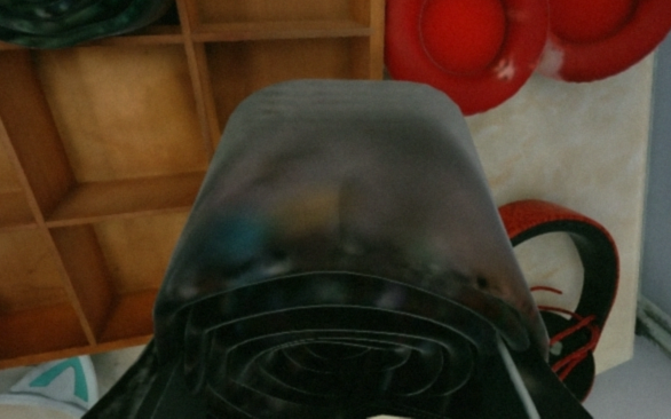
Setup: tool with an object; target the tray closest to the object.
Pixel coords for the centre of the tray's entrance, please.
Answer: (292, 123)
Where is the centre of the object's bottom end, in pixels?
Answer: (345, 183)
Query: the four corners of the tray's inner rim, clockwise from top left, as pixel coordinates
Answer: (192, 41), (370, 35), (368, 185), (221, 202)
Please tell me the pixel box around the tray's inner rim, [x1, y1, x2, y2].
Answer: [192, 35, 370, 202]
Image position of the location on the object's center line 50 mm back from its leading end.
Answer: (345, 312)
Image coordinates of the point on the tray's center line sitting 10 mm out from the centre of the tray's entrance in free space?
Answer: (294, 129)
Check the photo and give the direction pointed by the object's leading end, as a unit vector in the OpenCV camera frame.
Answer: [0.00, -0.69, 0.72]
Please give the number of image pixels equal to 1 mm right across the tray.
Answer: 2.0
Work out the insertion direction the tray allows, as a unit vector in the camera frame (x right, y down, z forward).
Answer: [-0.23, -0.45, 0.86]
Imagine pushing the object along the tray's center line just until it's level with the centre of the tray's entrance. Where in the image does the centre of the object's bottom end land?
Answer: (313, 120)
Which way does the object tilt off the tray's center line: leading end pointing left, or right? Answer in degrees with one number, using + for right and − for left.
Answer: 18
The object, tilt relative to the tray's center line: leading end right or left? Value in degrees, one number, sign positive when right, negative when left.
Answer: 18
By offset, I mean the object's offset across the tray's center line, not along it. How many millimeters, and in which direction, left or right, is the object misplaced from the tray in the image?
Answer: 10.3 mm, right
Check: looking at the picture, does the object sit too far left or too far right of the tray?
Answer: Too far right
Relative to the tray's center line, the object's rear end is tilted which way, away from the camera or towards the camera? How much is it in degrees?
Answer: Away, 11 deg
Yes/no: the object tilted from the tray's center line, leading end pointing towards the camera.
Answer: Yes
